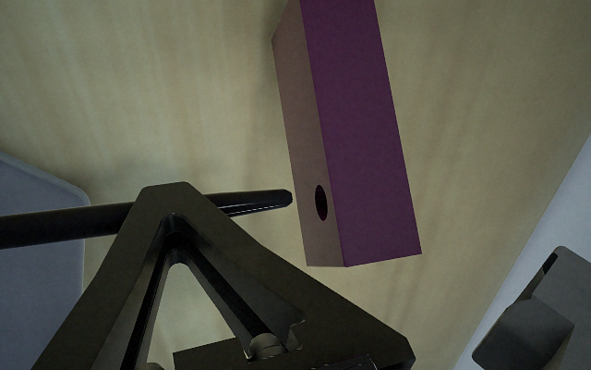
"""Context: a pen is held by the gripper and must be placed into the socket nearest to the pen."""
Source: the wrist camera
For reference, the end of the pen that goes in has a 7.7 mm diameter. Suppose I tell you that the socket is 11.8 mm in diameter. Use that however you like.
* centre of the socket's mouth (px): (321, 202)
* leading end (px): (291, 197)
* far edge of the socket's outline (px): (315, 203)
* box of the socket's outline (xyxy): [314, 184, 327, 220]
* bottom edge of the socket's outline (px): (323, 221)
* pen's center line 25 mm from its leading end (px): (210, 207)
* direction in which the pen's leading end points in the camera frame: [0.96, -0.11, 0.27]

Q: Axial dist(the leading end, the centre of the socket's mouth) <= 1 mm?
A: no
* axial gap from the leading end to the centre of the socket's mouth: 10.9 mm
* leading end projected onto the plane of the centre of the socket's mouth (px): (323, 193)
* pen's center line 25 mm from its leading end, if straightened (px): (210, 207)

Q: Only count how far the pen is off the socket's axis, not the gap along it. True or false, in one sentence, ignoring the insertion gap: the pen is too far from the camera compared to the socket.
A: False, it is not too far from the camera.

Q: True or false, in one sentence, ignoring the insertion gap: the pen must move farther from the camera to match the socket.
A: True, it must move farther from the camera.

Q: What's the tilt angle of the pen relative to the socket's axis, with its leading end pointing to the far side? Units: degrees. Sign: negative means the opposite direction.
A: 0

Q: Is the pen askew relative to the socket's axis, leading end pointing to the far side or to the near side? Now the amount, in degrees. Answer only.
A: 0 degrees

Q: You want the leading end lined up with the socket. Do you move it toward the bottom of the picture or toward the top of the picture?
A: down
